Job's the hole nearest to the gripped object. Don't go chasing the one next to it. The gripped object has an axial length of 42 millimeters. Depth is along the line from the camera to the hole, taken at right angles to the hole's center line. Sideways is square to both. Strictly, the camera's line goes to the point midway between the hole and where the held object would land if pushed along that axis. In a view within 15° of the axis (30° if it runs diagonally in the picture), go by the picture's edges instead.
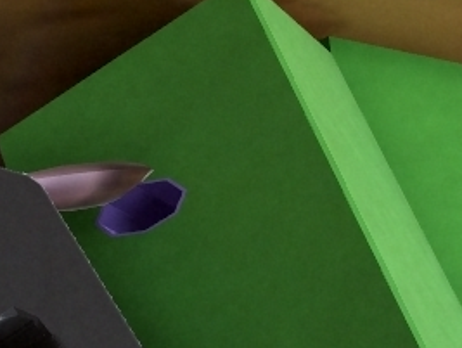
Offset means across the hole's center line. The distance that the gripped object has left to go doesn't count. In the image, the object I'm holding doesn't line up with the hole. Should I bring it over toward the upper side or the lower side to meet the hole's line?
lower

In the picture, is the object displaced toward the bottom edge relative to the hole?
No

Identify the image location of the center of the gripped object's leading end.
[134, 183]

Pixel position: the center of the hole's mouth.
[140, 207]

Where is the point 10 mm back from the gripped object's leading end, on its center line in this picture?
[62, 189]

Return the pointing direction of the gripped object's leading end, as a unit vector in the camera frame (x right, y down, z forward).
[0.64, 0.00, 0.77]

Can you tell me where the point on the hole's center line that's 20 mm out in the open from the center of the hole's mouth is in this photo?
[22, 144]

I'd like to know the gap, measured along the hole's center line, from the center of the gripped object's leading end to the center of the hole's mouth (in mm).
2.6 mm

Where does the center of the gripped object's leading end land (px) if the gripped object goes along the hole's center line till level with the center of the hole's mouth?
[147, 191]

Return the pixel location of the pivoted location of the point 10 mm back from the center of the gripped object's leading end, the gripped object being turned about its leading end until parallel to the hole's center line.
[78, 152]
